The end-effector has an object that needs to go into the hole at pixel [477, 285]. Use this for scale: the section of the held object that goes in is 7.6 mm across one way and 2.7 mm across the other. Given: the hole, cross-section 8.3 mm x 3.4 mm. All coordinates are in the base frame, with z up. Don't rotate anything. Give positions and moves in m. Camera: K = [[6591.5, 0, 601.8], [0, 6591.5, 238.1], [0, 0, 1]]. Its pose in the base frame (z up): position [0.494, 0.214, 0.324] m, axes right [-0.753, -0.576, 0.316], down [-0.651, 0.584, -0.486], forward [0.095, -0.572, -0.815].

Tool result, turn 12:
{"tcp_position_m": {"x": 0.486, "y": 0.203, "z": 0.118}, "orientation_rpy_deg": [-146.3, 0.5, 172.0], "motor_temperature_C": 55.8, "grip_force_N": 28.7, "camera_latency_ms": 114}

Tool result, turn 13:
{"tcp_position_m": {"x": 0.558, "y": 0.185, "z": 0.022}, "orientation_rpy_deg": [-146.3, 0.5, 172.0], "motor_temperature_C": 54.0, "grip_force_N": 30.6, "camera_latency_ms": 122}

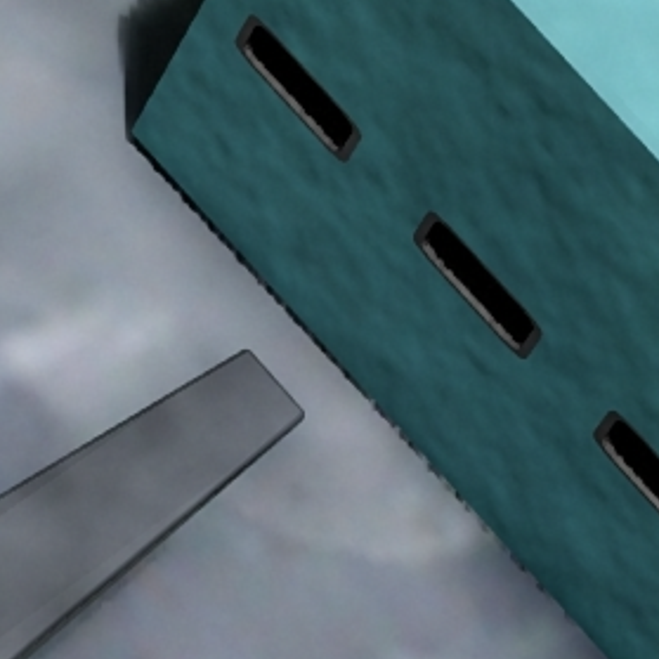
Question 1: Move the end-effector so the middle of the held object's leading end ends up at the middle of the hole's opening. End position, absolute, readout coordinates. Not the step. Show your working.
Now at {"x": 0.558, "y": 0.185, "z": 0.022}
Move by {"x": -0.003, "y": -0.019, "z": -0.009}
x: 0.558 - 0.003 = 0.555
y: 0.185 - 0.019 = 0.166
z: 0.022 - 0.009 = 0.013
So: {"x": 0.555, "y": 0.166, "z": 0.013}
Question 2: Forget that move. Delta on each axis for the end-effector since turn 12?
{"x": 0.072, "y": -0.018, "z": -0.096}
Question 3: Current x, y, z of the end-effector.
{"x": 0.558, "y": 0.185, "z": 0.022}
